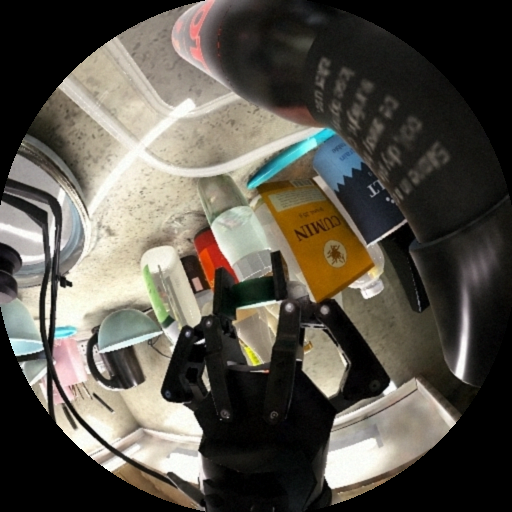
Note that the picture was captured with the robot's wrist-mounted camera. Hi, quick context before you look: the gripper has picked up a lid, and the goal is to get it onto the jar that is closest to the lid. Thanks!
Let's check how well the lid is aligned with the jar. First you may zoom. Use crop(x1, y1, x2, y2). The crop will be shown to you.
crop(190, 230, 290, 330)
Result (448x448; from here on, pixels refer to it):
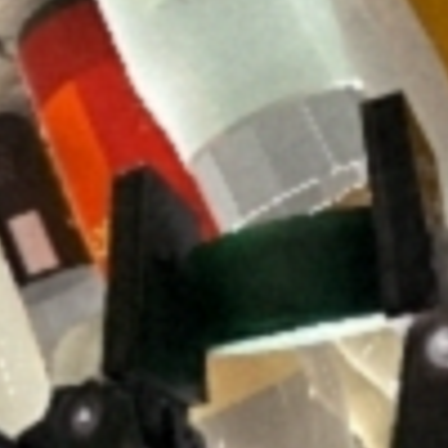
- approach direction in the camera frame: [-0.44, -0.86, 0.24]
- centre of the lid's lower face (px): (301, 237)
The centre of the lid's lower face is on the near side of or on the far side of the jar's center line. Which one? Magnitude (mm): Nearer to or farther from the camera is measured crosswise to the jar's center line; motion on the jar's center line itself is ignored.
Unclear from this view: probably between 14.0 mm to the near side and 10.0 mm to the far side. I'd look again from closer, or from another side.
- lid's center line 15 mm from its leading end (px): (318, 319)
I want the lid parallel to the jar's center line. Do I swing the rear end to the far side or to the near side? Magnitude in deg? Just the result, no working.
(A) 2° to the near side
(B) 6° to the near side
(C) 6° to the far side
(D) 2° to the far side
C
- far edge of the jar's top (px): (314, 210)
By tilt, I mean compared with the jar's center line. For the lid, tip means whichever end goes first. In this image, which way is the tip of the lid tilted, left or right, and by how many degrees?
Right, 14 degrees
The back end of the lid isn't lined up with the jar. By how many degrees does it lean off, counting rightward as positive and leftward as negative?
-14°
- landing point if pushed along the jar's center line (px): (285, 206)
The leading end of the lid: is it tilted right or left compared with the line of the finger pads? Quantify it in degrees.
left, 1°
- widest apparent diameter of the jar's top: 192 px
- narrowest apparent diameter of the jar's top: 27 px
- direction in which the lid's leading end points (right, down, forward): [-0.20, -0.92, 0.34]
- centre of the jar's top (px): (310, 199)
